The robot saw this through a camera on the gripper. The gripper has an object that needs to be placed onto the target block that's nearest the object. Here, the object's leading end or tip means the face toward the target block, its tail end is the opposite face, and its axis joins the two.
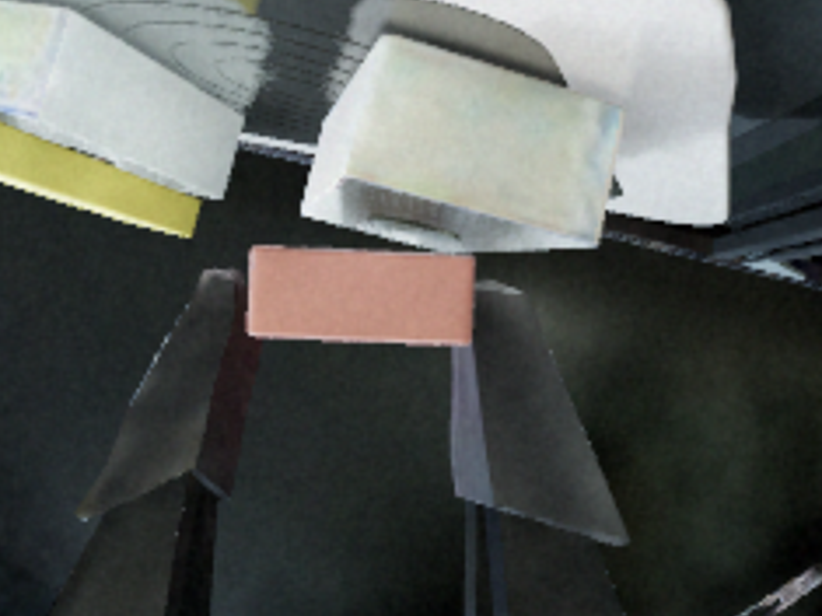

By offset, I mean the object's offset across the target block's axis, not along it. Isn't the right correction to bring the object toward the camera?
No
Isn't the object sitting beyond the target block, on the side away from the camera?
No
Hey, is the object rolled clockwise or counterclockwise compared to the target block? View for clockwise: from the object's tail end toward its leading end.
Counterclockwise
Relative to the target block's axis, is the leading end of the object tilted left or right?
Left
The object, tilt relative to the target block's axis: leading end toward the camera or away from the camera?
Toward
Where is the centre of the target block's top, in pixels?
(416, 232)
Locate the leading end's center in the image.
(363, 248)
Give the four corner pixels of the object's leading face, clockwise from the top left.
(249, 240), (477, 250), (430, 252), (297, 247)
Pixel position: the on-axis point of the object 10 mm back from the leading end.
(360, 315)
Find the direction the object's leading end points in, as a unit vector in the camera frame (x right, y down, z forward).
[0.04, -1.00, 0.06]
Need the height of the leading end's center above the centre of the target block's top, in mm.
6.0
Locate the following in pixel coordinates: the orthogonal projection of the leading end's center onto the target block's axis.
(408, 267)
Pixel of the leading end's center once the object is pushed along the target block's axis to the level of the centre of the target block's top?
(373, 209)
